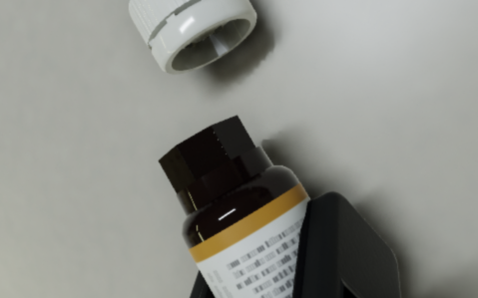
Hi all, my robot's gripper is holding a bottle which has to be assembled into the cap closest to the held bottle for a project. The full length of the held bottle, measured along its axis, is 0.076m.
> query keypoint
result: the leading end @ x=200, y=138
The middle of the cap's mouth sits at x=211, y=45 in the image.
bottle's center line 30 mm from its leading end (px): x=281, y=277
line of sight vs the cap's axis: 72°
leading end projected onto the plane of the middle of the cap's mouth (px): x=157, y=64

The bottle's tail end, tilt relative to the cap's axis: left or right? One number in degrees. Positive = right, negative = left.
0

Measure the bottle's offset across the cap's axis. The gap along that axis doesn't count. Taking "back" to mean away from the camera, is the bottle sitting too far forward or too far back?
too far forward
